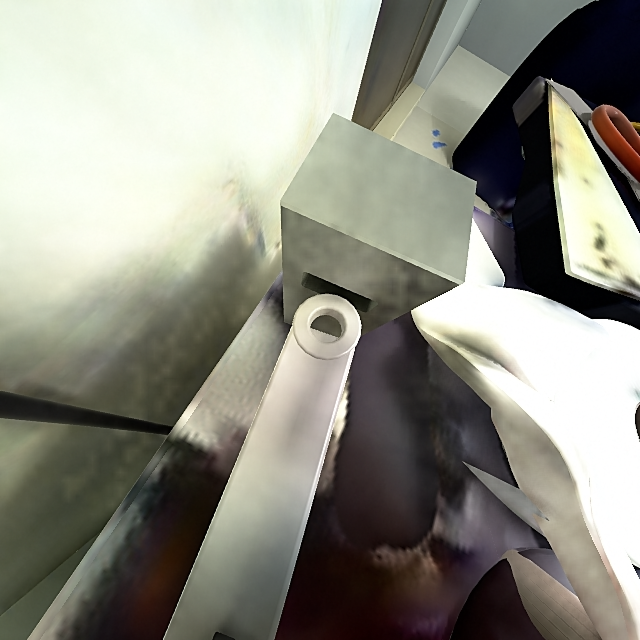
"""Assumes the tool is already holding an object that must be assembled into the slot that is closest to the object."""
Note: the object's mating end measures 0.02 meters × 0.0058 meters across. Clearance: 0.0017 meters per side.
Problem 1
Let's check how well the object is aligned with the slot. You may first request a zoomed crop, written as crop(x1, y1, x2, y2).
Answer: crop(130, 190, 520, 580)
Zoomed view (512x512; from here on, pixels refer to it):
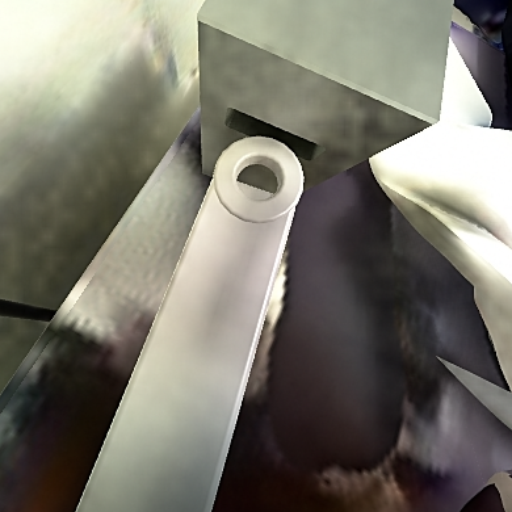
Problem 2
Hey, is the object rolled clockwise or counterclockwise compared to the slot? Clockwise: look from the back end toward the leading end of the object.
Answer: counterclockwise
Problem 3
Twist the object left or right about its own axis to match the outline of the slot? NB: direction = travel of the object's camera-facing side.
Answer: right
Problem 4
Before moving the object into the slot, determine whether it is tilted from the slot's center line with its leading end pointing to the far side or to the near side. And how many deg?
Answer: 0°
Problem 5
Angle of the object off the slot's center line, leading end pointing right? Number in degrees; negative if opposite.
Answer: -1
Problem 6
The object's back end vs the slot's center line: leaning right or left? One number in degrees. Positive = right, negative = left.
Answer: 1
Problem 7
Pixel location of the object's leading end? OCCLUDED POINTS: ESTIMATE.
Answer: [271, 142]
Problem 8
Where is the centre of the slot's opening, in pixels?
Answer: [272, 136]
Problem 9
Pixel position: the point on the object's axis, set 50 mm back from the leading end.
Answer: [185, 386]
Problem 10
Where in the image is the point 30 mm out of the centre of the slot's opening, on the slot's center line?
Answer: [224, 266]
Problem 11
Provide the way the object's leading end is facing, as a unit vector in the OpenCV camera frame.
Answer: [0.33, -0.89, 0.32]
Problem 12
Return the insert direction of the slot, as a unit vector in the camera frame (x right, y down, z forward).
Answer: [0.34, -0.88, 0.32]
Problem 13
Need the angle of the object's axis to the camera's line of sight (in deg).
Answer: 63°
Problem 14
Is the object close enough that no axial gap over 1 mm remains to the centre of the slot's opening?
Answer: yes
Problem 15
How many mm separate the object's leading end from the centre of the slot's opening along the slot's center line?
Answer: 0.5 mm
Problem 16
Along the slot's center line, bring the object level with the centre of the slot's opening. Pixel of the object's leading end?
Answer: [271, 140]
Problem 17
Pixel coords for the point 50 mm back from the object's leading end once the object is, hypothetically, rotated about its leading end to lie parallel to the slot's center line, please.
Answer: [181, 384]
